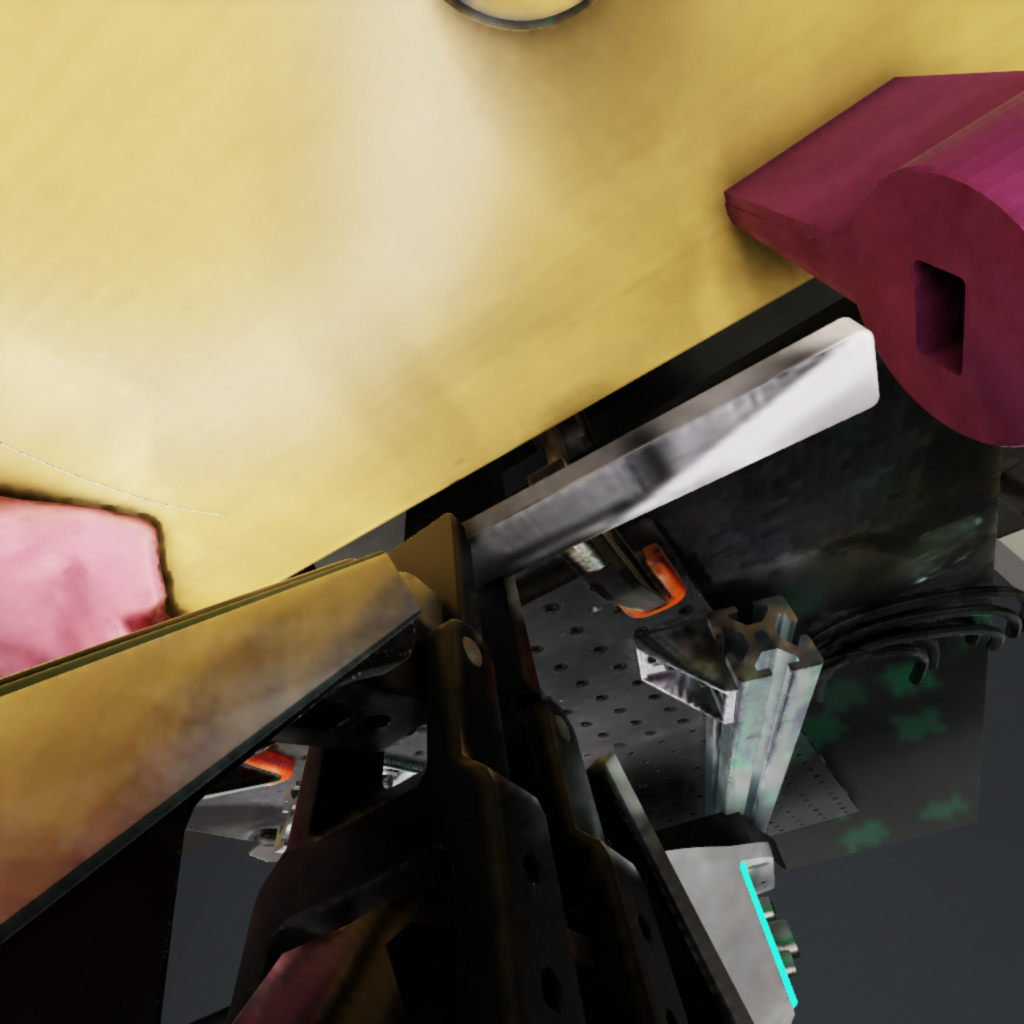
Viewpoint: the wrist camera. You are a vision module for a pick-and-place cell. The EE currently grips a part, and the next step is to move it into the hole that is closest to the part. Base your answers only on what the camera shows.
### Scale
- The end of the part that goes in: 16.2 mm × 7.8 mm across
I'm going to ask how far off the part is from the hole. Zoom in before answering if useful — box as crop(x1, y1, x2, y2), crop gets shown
crop(524, 140, 1024, 640)
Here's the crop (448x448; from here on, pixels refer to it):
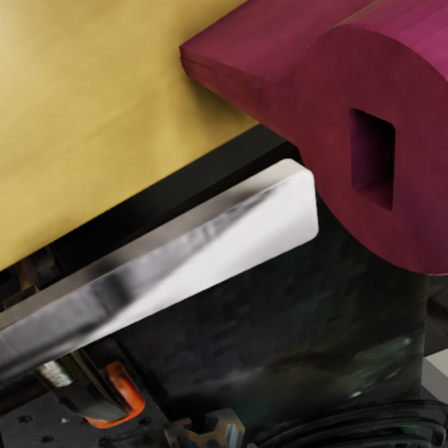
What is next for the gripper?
Swing the part's back end 3° to the near side, pivoting on its leading end. Twist it 5° clockwise, as seen from its back end. Move the part 2 mm to the near side. Then guide it straight in.
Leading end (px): [309, 193]
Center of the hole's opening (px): [371, 160]
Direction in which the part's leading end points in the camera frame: [0.83, -0.43, -0.35]
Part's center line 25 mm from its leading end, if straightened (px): [185, 258]
